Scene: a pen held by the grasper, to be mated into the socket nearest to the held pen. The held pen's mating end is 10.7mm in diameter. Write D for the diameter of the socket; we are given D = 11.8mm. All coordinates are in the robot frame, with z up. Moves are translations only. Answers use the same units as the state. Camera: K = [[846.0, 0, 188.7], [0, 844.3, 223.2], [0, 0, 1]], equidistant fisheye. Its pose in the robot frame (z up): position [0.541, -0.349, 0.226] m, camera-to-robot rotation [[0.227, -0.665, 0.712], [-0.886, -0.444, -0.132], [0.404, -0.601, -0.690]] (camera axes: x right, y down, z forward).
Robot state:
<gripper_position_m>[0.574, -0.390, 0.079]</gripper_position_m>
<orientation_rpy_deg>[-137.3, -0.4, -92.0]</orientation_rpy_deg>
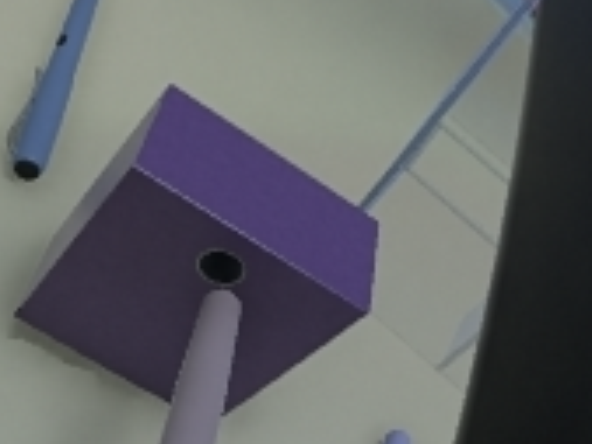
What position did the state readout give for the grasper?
[0.574, -0.390, 0.079]
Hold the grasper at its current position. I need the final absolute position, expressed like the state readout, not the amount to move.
[0.574, -0.390, 0.079]
